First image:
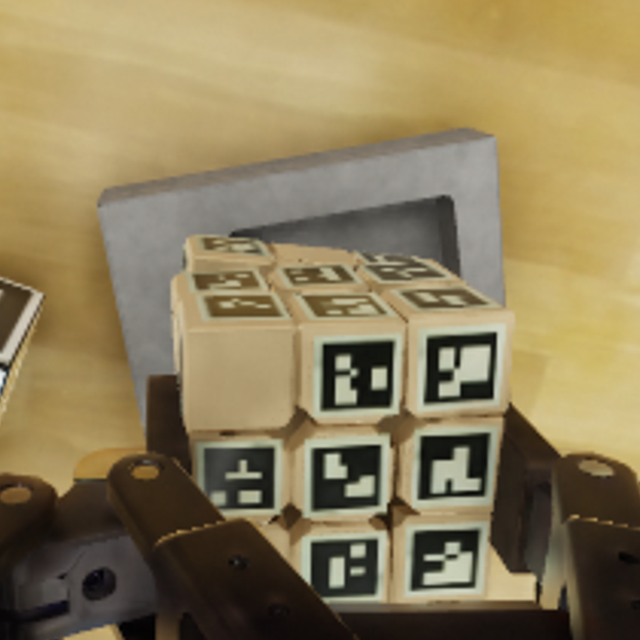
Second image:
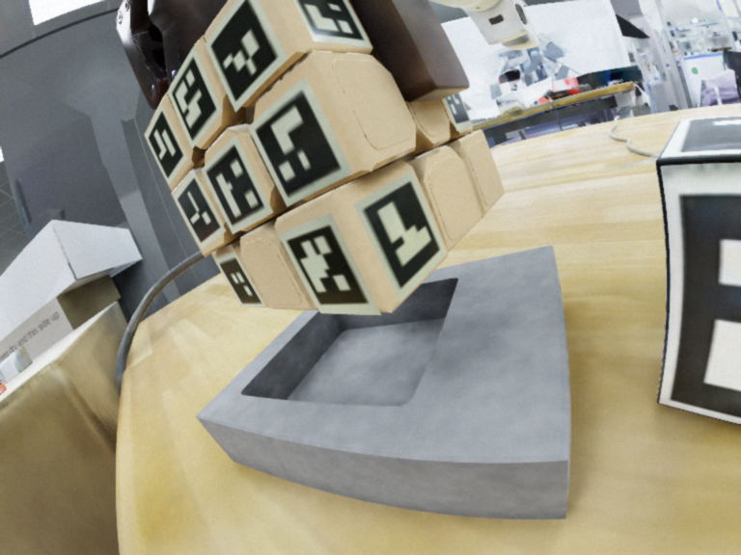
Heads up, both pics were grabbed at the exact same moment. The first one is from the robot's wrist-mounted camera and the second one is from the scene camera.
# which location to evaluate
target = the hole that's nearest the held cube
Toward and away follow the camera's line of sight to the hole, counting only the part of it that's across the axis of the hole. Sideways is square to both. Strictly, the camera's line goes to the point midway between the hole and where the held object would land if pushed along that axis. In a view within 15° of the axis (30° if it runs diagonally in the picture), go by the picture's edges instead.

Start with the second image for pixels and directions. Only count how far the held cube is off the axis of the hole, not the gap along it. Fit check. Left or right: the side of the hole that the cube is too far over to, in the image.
Right
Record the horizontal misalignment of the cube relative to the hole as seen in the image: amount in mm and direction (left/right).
15 mm right
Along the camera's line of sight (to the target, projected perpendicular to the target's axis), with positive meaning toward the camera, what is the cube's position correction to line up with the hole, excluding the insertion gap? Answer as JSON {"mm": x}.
{"mm": -14}
